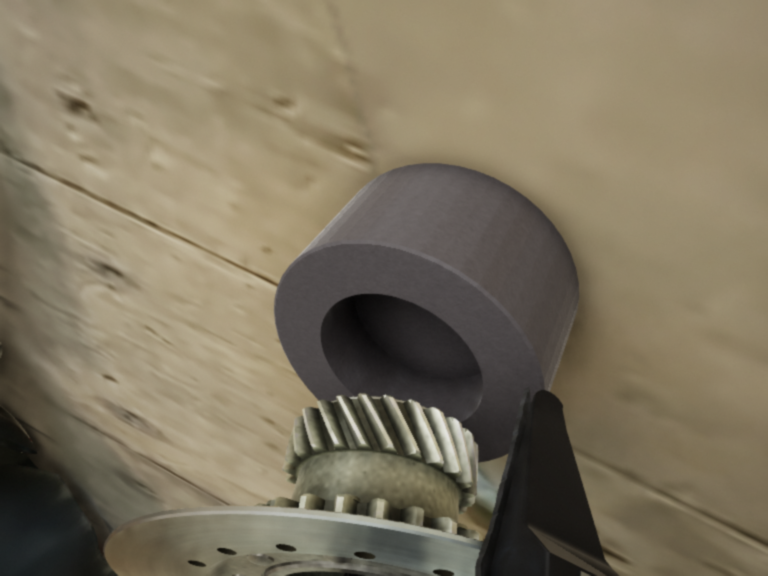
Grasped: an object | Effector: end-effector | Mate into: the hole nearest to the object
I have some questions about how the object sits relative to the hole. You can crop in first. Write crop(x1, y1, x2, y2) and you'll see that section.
crop(160, 106, 630, 576)
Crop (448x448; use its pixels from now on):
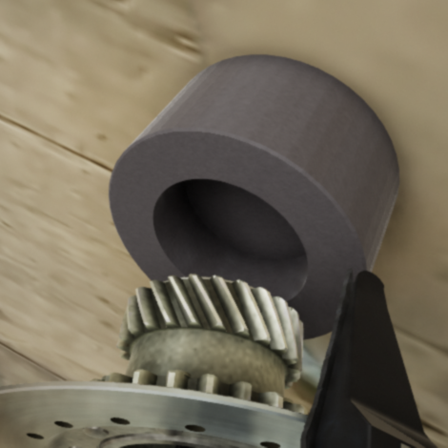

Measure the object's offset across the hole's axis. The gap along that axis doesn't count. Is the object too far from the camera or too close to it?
Too far from the camera, by 3.9 mm.

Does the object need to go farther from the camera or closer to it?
Closer to the camera, by 3.9 mm.

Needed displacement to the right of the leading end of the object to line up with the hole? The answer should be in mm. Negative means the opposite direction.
-6.6

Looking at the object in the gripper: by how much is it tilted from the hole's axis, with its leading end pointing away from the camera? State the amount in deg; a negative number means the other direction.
-5

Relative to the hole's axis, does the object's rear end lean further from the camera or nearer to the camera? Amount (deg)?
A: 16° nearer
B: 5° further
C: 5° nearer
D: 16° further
B

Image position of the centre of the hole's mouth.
(226, 246)

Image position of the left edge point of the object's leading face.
(131, 293)

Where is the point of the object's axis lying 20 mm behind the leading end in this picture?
(204, 387)

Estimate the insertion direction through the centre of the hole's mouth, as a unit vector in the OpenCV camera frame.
[0.42, -0.58, 0.70]

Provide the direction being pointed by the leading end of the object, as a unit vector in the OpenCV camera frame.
[0.14, -0.76, 0.63]

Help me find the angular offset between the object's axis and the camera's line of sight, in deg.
64

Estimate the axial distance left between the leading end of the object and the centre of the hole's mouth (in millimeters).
19.0

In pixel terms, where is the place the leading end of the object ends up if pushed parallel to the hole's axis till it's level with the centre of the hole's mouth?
(242, 265)
